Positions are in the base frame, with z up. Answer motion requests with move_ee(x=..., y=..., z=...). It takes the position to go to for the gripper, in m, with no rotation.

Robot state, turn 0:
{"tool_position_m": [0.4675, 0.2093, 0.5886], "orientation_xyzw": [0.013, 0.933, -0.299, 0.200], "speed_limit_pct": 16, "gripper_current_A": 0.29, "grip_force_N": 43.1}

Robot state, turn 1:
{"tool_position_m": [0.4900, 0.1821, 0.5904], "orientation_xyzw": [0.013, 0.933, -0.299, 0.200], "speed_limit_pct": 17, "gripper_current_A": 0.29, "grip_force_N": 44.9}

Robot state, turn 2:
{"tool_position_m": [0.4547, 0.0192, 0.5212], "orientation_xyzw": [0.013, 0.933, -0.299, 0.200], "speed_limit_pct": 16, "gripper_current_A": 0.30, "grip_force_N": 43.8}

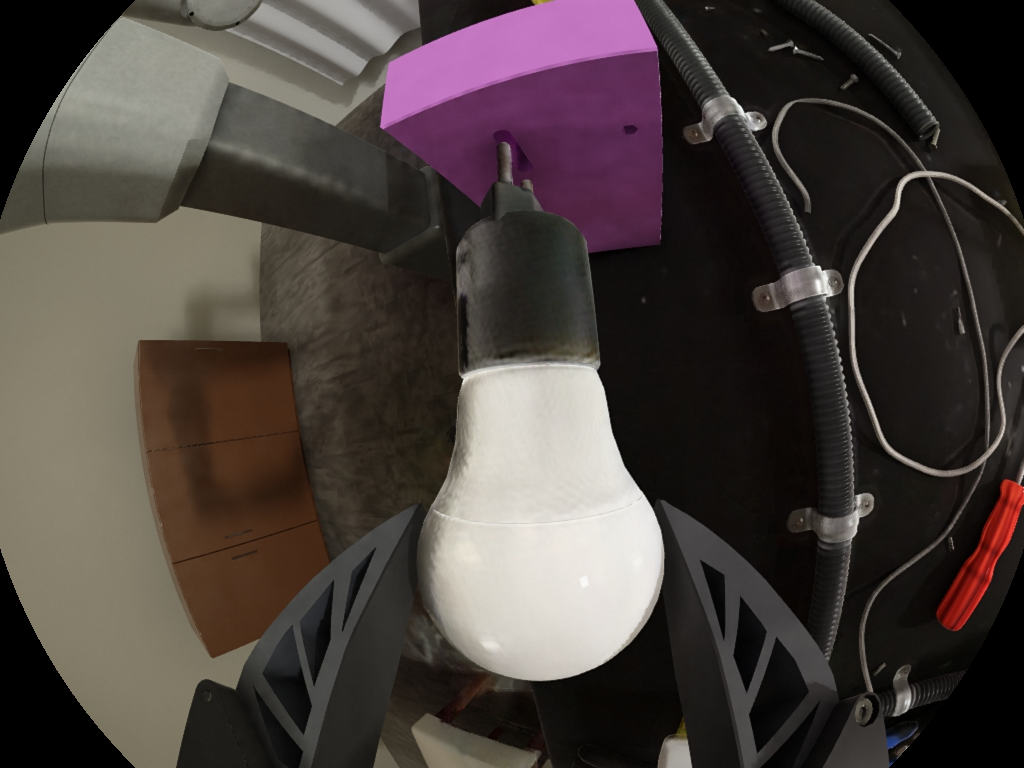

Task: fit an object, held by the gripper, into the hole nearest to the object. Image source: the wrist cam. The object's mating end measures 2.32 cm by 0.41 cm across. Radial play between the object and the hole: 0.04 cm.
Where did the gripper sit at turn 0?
[0.4675, 0.2093, 0.5886]
